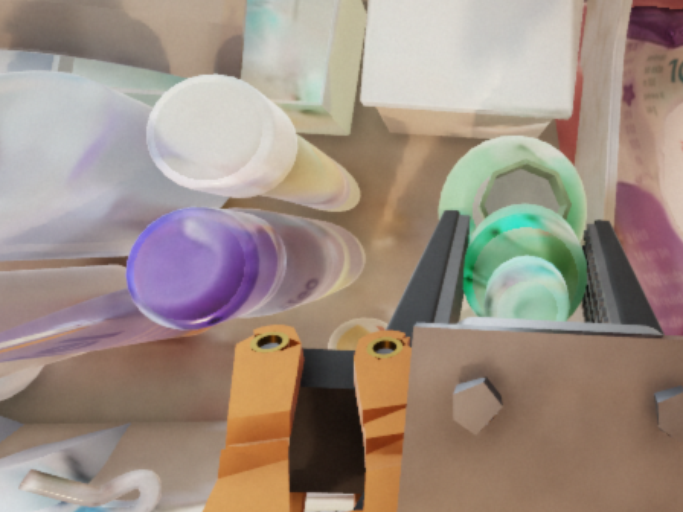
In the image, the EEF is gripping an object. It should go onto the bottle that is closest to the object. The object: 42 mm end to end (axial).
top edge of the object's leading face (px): [524, 203]
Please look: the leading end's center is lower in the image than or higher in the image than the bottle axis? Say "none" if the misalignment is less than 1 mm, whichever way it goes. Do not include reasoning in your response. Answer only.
lower
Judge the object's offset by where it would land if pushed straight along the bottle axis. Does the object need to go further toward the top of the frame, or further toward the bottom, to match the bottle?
Further toward the top
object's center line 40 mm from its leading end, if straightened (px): [543, 264]
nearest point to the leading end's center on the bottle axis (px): [529, 203]
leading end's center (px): [524, 260]
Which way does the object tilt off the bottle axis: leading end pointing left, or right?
right
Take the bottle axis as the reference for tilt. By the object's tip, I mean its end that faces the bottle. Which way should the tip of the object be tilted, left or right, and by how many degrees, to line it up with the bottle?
Left, 5 degrees
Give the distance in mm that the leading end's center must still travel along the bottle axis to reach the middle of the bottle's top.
Unclear when looking along the axis: about 0 to 20 mm. A look from the side would help.
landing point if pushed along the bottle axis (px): [521, 259]
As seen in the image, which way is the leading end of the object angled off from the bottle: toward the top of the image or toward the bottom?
top
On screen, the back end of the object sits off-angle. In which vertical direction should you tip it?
Up
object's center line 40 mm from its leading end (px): [527, 307]
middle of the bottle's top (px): [526, 204]
